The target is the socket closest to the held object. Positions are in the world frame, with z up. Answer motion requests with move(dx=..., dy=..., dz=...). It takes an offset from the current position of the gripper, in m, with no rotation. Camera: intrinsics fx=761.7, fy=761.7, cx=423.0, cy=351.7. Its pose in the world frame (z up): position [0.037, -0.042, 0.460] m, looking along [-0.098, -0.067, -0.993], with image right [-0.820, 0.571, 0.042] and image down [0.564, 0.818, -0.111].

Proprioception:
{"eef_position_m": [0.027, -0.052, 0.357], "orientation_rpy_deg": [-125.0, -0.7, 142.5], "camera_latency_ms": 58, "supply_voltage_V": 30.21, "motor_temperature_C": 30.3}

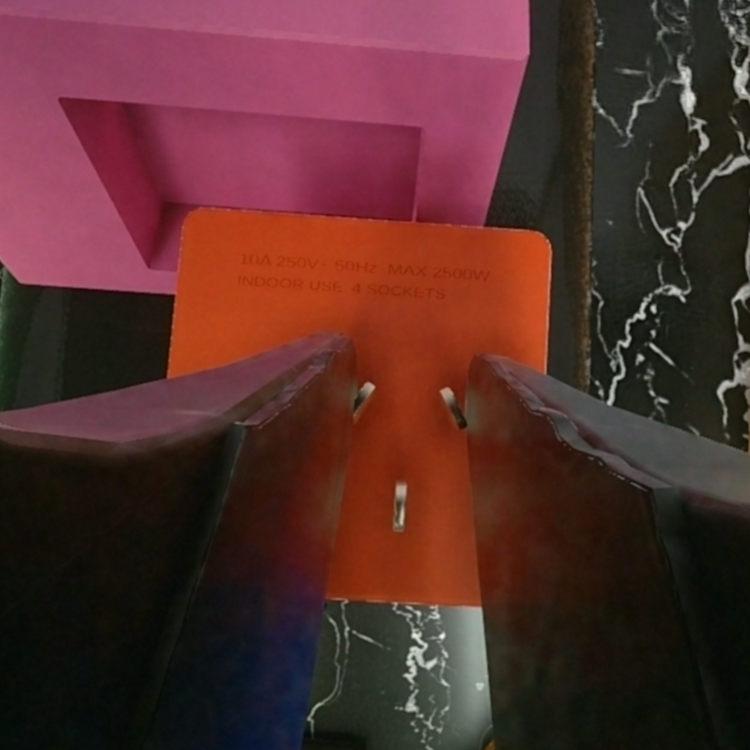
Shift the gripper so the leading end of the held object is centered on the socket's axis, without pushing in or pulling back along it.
move(dx=0.018, dy=-0.014, dz=0.001)

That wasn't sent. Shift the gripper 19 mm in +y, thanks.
move(dx=0.000, dy=0.019, dz=0.000)
